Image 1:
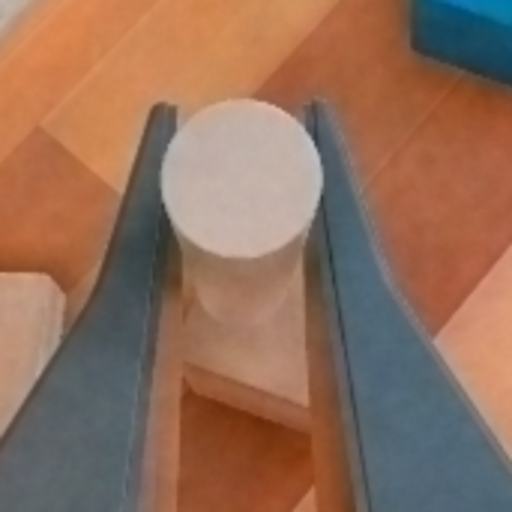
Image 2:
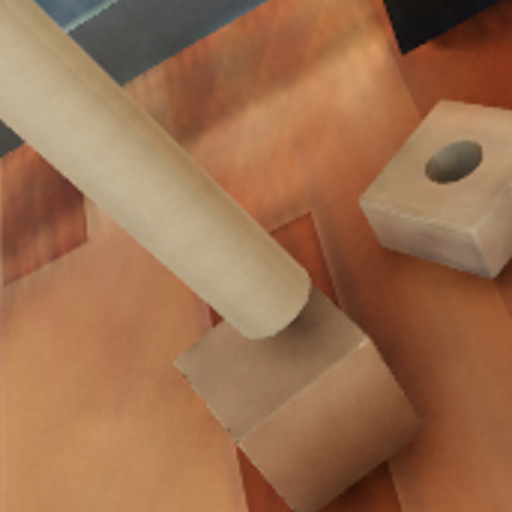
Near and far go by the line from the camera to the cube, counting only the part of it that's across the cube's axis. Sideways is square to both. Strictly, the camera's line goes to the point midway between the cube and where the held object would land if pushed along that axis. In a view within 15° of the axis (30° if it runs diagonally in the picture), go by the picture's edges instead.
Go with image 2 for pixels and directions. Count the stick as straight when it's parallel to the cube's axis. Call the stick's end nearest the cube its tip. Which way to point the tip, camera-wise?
Away from the camera.
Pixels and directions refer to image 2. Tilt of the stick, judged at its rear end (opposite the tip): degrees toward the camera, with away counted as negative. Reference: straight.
-6°
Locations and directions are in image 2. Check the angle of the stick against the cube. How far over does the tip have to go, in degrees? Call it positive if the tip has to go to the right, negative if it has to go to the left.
-9°
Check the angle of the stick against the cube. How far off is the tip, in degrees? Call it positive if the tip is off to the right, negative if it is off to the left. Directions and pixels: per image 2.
+9°
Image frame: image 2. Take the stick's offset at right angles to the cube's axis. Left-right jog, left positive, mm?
6.0 mm
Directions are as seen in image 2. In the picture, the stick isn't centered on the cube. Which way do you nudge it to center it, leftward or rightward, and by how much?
Leftward, 6.0 mm
